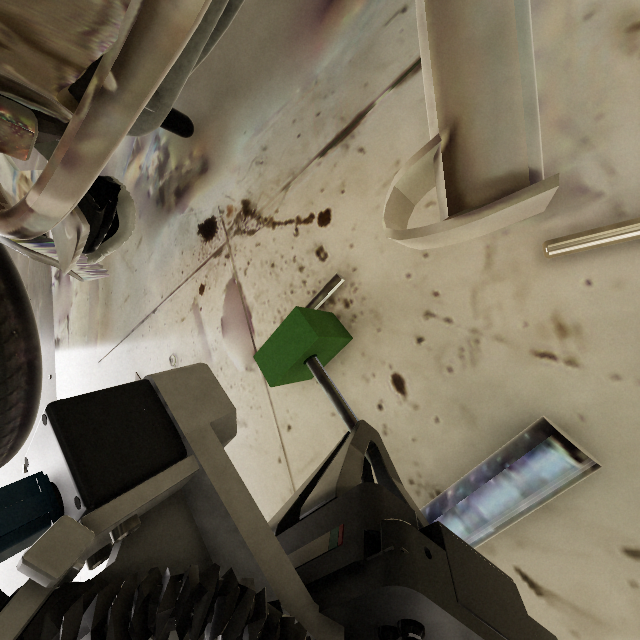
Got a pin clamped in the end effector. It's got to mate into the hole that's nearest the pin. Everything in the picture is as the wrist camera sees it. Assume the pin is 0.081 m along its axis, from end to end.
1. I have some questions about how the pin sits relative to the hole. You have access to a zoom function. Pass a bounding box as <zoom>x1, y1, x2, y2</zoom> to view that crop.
<zoom>270, 320, 370, 420</zoom>
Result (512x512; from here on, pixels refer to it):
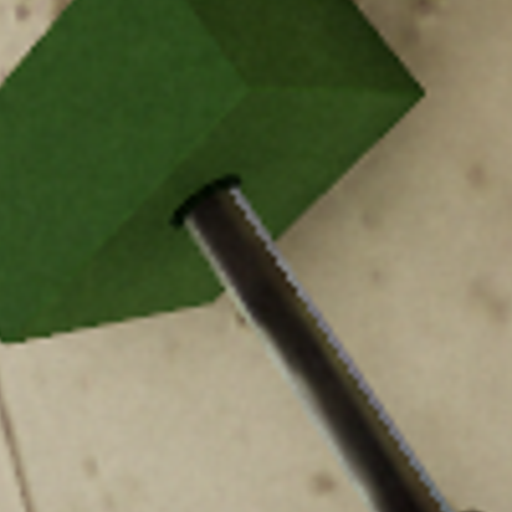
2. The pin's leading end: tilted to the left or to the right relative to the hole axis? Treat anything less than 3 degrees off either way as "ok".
ok
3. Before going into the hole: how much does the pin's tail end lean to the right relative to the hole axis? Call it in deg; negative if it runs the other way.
-1
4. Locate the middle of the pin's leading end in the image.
(212, 208)
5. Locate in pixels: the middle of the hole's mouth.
(205, 202)
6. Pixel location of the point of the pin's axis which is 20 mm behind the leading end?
(290, 327)
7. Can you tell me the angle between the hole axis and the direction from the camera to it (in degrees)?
71
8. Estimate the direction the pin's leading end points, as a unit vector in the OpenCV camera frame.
[-0.54, -0.73, 0.42]
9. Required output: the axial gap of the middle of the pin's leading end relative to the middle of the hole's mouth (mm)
1
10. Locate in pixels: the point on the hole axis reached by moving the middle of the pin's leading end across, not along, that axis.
(210, 208)
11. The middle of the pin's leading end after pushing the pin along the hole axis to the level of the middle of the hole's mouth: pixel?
(208, 201)
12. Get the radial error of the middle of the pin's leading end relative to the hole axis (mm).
1
